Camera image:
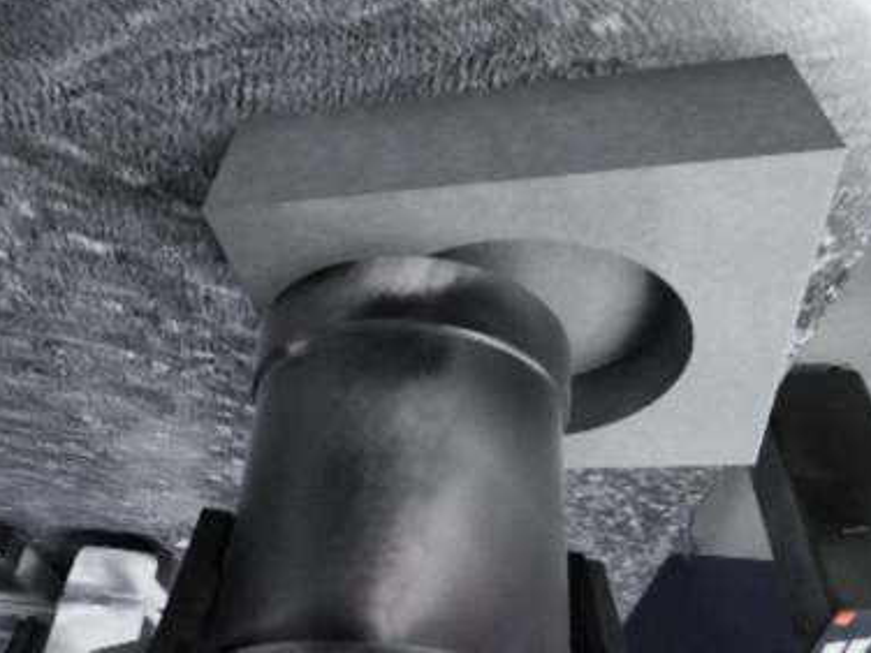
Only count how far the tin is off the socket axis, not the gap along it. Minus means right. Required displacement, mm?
-25.2 mm
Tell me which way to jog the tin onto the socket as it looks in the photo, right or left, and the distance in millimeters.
Right, 25.2 millimeters
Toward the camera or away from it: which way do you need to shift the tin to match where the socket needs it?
Toward
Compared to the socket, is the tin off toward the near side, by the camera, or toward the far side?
Toward the far side, 3.0 mm.
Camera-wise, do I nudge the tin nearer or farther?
nearer
